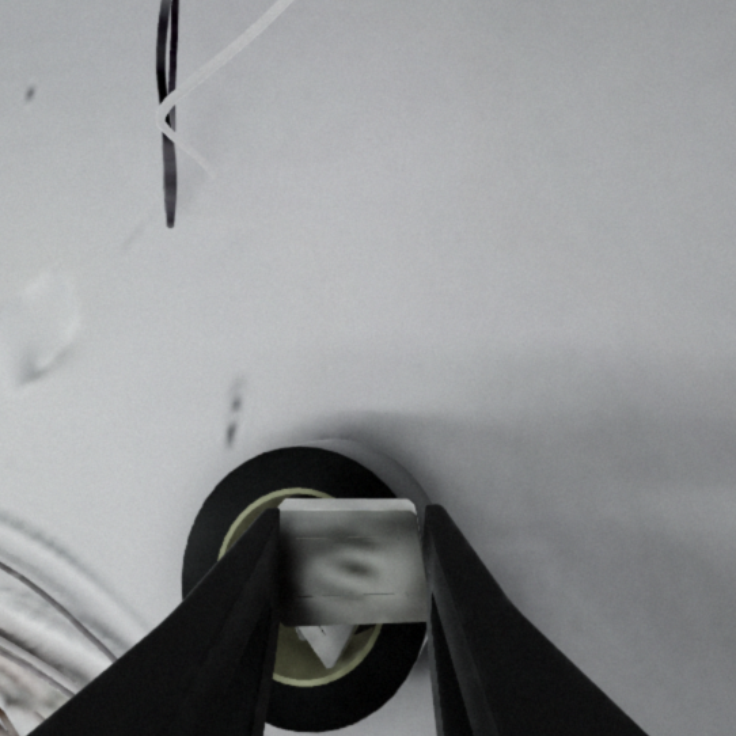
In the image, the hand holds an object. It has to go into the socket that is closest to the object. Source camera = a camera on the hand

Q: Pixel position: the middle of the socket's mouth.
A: [297, 584]

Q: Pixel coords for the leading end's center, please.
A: [355, 550]

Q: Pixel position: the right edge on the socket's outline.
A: [382, 592]

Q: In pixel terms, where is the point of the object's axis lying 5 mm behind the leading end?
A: [354, 559]

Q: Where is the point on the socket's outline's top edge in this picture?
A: [300, 493]

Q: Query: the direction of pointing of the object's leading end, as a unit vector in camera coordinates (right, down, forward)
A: [-0.07, 0.10, 0.99]

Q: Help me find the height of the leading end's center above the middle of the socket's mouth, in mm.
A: 6.9 mm

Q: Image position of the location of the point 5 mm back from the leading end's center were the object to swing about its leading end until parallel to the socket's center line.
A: [346, 557]

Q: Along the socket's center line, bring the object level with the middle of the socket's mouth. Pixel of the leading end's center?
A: [366, 540]

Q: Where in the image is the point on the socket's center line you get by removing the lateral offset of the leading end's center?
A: [282, 596]

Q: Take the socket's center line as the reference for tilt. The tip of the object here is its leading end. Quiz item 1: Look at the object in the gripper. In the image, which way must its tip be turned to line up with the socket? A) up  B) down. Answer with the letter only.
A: B

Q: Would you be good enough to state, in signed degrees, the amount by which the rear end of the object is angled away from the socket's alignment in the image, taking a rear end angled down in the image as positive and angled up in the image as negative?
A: +3°

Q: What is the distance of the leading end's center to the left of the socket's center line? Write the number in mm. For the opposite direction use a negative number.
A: -15.2

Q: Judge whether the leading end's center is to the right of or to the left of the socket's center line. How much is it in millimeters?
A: Right, 15.2 mm

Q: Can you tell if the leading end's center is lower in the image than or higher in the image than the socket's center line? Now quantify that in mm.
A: Higher, 9.7 mm

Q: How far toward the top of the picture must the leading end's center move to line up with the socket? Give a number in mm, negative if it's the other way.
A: -9.7

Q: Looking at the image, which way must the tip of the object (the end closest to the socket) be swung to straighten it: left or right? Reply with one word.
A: right

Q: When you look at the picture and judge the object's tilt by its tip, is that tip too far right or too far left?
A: The tip is too far left.
